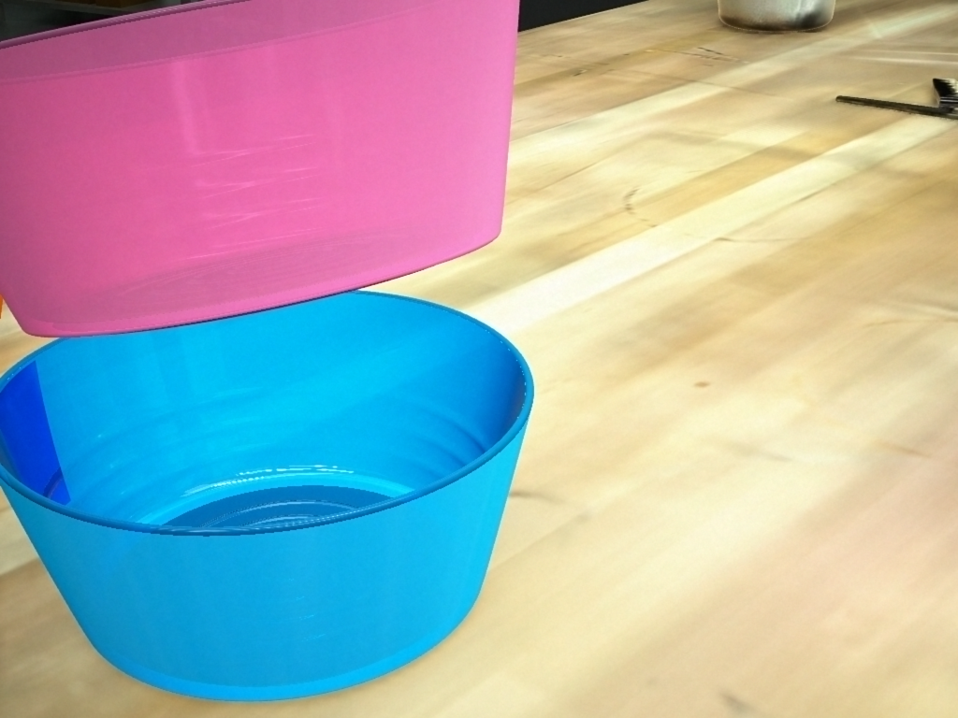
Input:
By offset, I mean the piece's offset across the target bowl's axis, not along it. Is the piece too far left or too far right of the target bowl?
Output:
right
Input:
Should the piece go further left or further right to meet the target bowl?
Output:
left
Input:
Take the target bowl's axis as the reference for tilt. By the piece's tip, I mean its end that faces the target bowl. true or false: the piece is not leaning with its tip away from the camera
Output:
true
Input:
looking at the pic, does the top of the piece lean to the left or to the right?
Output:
left
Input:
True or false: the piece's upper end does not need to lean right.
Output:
false
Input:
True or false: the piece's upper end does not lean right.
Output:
true
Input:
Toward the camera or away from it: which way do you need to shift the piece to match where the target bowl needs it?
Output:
Away
